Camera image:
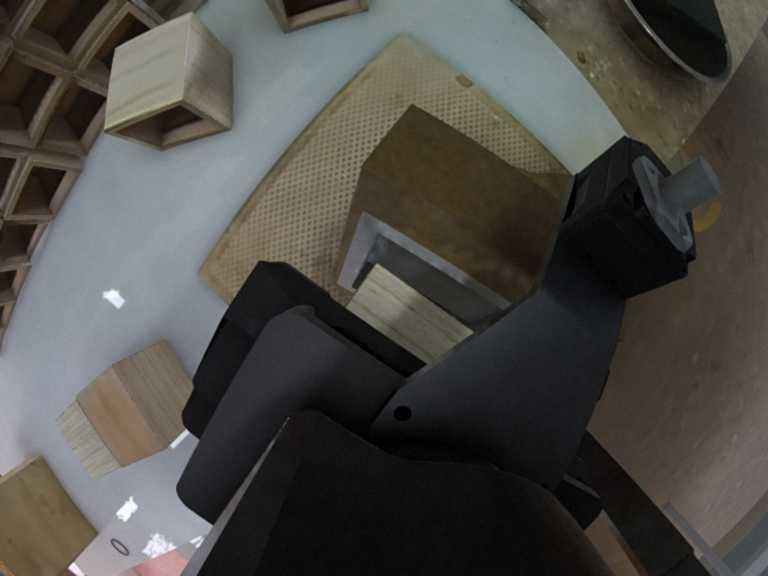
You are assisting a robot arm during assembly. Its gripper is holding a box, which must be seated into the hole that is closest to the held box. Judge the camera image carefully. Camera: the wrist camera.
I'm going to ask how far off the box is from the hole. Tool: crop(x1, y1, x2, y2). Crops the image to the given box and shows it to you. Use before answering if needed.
crop(200, 120, 570, 490)
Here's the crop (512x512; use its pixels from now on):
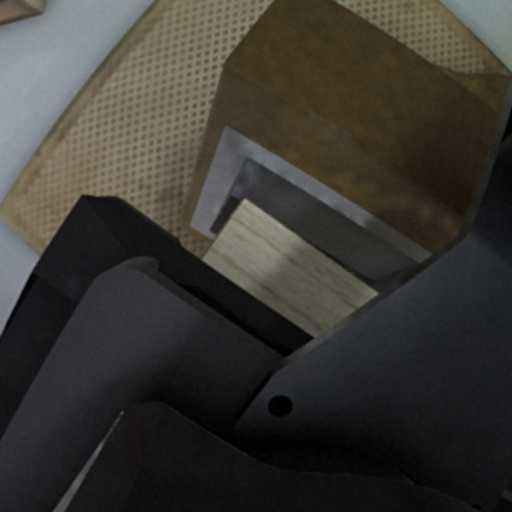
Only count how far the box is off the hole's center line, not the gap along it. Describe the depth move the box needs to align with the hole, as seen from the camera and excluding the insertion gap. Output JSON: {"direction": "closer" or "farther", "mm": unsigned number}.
{"direction": "closer", "mm": 4.1}
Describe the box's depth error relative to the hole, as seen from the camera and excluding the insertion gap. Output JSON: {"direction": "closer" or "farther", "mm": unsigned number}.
{"direction": "farther", "mm": 4.1}
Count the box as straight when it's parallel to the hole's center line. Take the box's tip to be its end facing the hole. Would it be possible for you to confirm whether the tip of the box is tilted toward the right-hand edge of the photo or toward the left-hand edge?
It is tilted toward the right-hand edge.
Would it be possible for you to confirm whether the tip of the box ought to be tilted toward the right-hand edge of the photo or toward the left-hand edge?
It ought to be tilted toward the left-hand edge.
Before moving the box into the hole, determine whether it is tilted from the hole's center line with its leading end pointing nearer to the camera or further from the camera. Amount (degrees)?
nearer, 2.1 degrees
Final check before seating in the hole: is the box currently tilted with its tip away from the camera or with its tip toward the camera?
It is tilted with its tip 2.1° toward the camera.
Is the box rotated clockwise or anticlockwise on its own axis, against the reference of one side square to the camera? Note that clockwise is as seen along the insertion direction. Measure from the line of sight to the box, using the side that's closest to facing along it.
clockwise
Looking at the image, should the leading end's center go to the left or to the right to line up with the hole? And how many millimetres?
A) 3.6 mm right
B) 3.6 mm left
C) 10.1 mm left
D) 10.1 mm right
B
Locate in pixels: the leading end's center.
[309, 286]
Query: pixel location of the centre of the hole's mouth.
[315, 256]
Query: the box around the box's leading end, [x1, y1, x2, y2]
[212, 195, 444, 342]
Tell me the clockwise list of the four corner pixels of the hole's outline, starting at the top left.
[246, 155], [460, 289], [356, 317], [209, 230]
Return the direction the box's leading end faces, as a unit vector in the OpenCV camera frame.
[0.54, -0.79, 0.30]
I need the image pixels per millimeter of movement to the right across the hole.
2.5
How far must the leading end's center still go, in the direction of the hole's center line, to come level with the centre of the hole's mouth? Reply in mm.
11.5 mm
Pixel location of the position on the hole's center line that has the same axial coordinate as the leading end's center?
[303, 280]
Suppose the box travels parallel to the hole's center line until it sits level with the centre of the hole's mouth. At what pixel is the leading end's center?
[321, 263]
